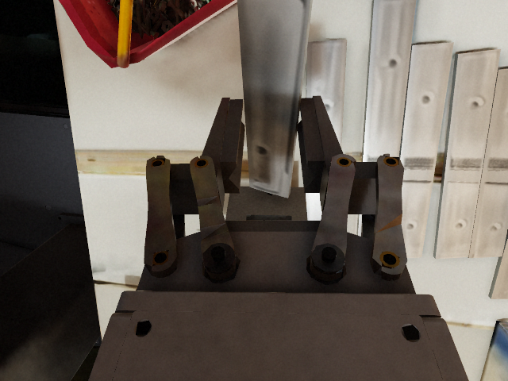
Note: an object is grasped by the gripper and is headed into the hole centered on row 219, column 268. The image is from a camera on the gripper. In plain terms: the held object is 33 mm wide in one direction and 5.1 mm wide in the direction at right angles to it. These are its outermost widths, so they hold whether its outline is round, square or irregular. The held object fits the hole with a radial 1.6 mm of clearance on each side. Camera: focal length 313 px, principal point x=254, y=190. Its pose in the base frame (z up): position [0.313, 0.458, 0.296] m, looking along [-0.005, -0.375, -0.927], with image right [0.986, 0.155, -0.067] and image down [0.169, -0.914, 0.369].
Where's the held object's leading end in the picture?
x=269, y=190
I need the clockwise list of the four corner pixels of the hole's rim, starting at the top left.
x=246, y=214, x=291, y=215, x=291, y=223, x=245, y=222
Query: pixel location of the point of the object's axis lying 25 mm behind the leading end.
x=269, y=170
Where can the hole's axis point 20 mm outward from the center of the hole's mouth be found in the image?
x=268, y=202
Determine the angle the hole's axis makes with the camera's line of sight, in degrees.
39
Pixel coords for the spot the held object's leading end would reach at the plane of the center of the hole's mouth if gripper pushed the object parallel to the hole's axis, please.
x=269, y=201
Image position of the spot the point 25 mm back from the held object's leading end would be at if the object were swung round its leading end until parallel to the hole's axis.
x=269, y=167
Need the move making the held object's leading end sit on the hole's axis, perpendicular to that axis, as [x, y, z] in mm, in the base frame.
[1.3, -7.6, 17.3]
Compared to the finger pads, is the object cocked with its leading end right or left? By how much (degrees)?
1 degree left
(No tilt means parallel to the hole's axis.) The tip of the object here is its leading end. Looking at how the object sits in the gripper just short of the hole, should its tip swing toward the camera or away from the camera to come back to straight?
Its tip should swing 9° toward the camera.
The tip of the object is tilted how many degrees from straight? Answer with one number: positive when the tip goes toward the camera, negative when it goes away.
-9°
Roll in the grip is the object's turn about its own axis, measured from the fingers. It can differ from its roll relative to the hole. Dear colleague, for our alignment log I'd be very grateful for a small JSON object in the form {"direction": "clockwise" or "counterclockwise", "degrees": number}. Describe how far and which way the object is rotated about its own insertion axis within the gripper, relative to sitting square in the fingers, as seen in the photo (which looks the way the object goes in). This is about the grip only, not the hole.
{"direction": "clockwise", "degrees": 19}
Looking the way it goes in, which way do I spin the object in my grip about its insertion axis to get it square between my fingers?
Counterclockwise
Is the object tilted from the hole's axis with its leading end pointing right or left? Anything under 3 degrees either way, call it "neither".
neither
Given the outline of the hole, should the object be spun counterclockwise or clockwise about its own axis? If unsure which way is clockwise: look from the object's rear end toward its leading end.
counterclockwise
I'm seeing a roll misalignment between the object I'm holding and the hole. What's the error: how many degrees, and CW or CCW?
17° CW
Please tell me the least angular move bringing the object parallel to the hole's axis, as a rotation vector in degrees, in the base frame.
[-9, -2, 1]
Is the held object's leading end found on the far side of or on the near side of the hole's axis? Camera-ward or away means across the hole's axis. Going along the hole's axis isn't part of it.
far side
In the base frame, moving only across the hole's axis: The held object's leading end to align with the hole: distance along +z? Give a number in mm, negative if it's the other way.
17
